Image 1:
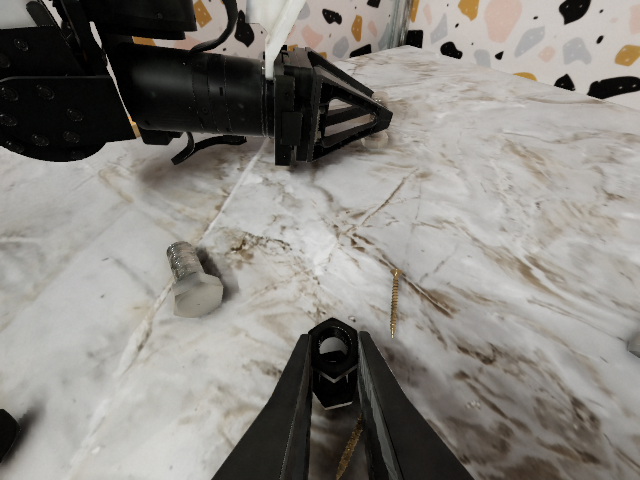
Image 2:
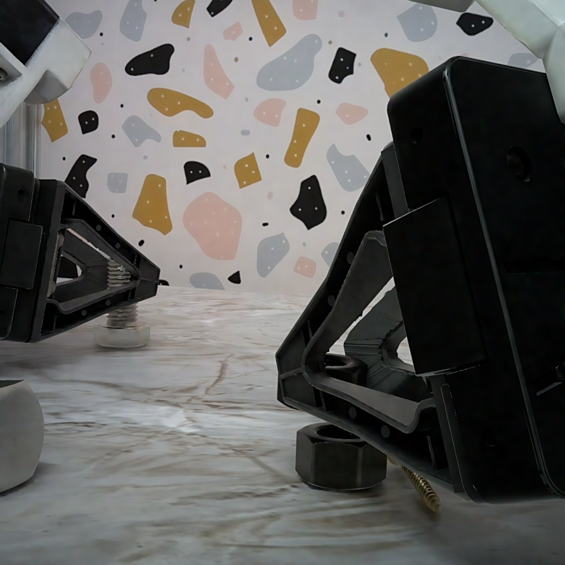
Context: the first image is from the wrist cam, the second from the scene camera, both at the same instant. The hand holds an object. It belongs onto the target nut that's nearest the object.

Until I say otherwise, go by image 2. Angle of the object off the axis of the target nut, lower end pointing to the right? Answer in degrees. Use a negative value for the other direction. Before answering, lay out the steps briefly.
Lower end at (321, 404)
10 mm back along its center line: (323, 366)
If it were straight, that would be at (322, 366)
The difference has a component of 0.6 px to the right
At about 3.83 px/mm, that's 0.6 / 3.83 = 0.2 mm
Its back end leans asin(0.2 / 10) = 1° that way, so its lower end points to the left
So: -1

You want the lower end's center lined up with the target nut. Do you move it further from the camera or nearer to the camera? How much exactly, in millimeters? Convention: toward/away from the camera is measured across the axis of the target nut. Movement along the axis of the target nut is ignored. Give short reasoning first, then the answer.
Lower end at (321, 404), target nut at (342, 431)
Gap along the axis ≈ 5.2 mm
Pushed straight on, it lands at (320, 423)
Its miss has a component of 6.5 px further from the camera
Scale that way ≈ 0.97 px/mm
Offset = 6.5 / 0.97 = 6.7 mm
So: Nearer, 6.7 mm

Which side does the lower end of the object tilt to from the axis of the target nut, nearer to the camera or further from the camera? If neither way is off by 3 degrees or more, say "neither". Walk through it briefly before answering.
If it were straight, the object would be seen about 77° from end-on
It's seen about 75° from end-on
Its back end leans 77 - 75 = 2° nearer to the camera, so its lower end points further from the camera
So: neither
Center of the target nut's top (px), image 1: (333, 376)
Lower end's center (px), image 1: (333, 352)
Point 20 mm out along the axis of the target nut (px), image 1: (333, 366)
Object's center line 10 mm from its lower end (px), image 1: (333, 346)
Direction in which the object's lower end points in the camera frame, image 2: [-0.05, 0.99, 0.11]
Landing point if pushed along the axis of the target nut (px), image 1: (333, 355)
